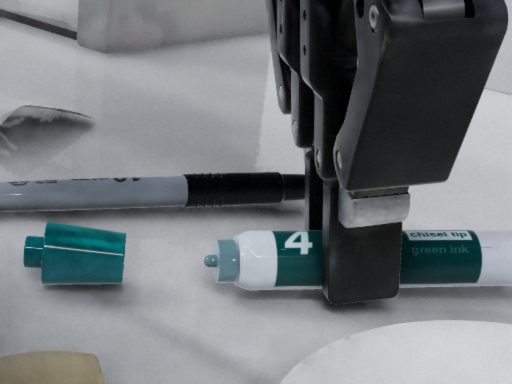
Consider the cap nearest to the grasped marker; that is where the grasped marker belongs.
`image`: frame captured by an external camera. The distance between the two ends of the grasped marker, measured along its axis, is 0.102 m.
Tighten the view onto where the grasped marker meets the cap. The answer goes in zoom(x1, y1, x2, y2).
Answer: zoom(70, 84, 370, 384)
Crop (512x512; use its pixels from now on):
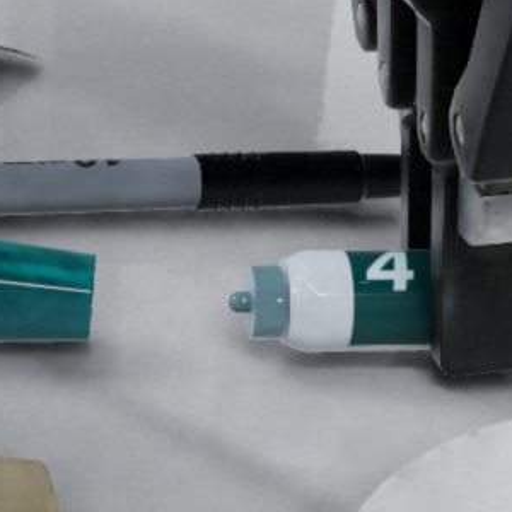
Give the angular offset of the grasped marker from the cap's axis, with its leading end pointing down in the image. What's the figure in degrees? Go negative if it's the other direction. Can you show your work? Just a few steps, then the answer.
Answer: Leading end at (228, 302)
30 mm back along its center line: (398, 300)
If it were straight, that would be at (401, 314)
The difference has a component of 14.0 px up in the image
At about 5.78 px/mm, that's 14.0 / 5.78 = 2.4 mm
Its tail end leans asin(2.4 / 30) = 5° that way, so its leading end points down in the image
So: 5
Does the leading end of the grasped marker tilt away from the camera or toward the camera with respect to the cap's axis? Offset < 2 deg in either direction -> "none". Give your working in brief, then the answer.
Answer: Leading end at (228, 302)
30 mm back along its center line: (398, 300)
If it were straight, that would be at (401, 314)
The difference has a component of 2.5 px away from the camera
At about 1.02 px/mm, that's 2.5 / 1.02 = 2.5 mm
Its tail end leans asin(2.5 / 30) = 5° that way, so its leading end points toward the camera
So: toward
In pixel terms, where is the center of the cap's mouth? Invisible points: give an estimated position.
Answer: (92, 297)
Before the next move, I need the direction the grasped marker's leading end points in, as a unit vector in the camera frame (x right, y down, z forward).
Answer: [-0.98, 0.00, -0.21]
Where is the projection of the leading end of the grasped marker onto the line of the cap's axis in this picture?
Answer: (227, 307)
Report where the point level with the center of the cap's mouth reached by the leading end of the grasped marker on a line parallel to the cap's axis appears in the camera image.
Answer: (92, 292)
